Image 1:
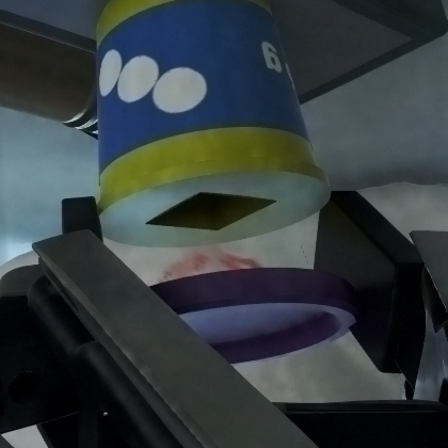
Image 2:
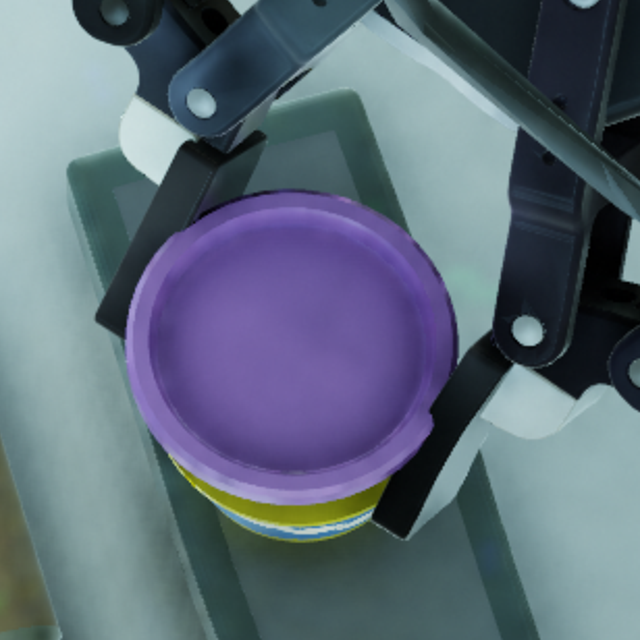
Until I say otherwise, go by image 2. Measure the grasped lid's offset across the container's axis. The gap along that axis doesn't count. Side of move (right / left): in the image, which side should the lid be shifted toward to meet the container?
Right
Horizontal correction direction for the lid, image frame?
right
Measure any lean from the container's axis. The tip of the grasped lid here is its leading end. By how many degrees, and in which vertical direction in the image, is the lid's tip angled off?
4° down
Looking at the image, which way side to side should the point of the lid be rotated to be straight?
Right
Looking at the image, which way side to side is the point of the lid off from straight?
Left
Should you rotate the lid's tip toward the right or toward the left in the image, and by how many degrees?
Toward the right, 3°
